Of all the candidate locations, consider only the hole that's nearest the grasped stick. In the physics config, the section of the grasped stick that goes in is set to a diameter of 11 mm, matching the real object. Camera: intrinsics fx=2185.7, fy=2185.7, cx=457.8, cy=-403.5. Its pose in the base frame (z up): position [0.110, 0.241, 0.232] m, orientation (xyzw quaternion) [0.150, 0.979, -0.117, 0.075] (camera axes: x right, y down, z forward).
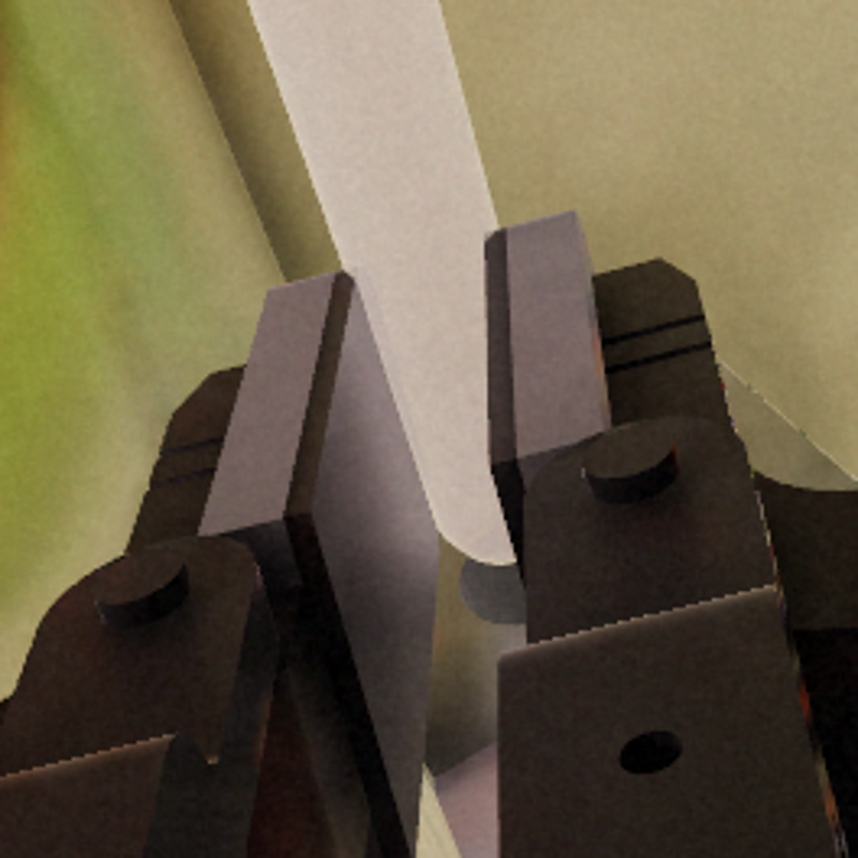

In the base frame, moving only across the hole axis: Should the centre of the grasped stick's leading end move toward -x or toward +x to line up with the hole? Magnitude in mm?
1.6 mm -x
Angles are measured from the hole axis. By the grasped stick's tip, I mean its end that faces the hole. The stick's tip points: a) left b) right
a
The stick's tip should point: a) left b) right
b
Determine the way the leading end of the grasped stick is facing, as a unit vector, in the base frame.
[0.05, 0.92, -0.39]
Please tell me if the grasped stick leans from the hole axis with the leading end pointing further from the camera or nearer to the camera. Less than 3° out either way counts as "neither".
neither
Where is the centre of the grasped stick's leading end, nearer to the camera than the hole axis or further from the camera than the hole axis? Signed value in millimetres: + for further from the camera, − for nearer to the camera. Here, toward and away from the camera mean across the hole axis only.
-0.5
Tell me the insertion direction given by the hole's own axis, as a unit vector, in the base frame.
[0.00, 0.90, -0.44]
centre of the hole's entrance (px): (546, 558)
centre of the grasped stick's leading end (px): (516, 548)
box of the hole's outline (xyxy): [459, 495, 634, 625]
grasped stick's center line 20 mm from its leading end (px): (440, 301)
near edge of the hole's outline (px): (568, 613)
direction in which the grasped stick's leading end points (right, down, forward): [0.28, 0.95, 0.15]
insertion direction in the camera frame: [0.33, 0.92, 0.20]
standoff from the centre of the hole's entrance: 2.0 mm
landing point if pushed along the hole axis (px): (525, 571)
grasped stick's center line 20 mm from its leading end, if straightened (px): (425, 312)
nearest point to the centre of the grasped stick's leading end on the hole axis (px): (537, 534)
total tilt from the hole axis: 4°
